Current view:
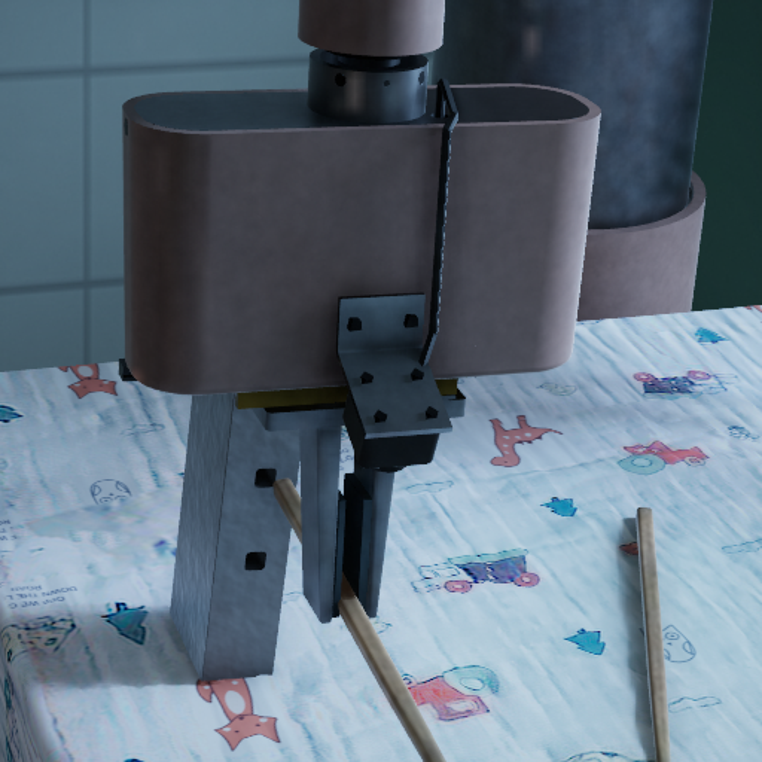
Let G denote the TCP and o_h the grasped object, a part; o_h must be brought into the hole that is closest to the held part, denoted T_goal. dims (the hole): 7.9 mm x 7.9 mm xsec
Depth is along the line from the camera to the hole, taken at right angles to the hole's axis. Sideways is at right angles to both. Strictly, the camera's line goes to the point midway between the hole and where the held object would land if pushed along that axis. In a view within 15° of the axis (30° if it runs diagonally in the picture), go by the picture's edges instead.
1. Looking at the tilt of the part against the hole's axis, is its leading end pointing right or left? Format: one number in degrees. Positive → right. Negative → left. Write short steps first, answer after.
Leading end at x=280, y=484
50 mm back along its center line: x=319, y=553
If it were straight, that would be at x=322, y=553
The difference has a component of 2.8 px left
At about 2.94 px/mm, that's 2.8 / 2.94 = 1.0 mm
Its tail end leans asin(1.0 / 50) = 1° that way, so its leading end points right
So: 1
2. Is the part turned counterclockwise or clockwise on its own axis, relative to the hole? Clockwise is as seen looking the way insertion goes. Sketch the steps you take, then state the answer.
Across its leading end, its midline runs from x=272, y=486 to x=289, y=482
Matched to the hole, that would run from x=272, y=485 to x=289, y=484
So it's rolled about 12° counterclockwise
So: Counterclockwise
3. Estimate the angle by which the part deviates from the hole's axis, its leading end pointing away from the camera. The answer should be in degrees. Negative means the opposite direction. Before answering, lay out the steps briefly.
If it were straight, the part would be seen about 33° from end-on
It's seen about 32° from end-on
Its tail end leans 33 - 32 = 1° closer to the camera, so its leading end points farther from the camera
So: 1
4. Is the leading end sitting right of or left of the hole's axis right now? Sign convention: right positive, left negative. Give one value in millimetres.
3.5
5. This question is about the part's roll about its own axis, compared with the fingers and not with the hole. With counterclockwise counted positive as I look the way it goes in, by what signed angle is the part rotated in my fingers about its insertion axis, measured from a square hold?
9°
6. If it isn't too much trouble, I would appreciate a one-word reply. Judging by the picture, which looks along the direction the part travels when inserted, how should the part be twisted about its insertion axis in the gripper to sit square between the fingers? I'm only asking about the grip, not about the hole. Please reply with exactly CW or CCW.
CW
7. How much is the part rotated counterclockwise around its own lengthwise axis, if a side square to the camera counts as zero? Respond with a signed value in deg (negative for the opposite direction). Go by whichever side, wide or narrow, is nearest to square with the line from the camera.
-19
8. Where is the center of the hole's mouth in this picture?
x=265, y=478
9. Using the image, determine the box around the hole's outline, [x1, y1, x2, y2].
[253, 467, 277, 488]
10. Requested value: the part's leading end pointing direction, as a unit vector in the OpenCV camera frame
[-0.30, -0.43, 0.85]
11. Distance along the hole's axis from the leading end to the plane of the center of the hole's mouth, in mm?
10.4 mm
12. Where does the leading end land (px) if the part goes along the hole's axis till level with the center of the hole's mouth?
x=272, y=471
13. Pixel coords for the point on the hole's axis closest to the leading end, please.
x=273, y=491
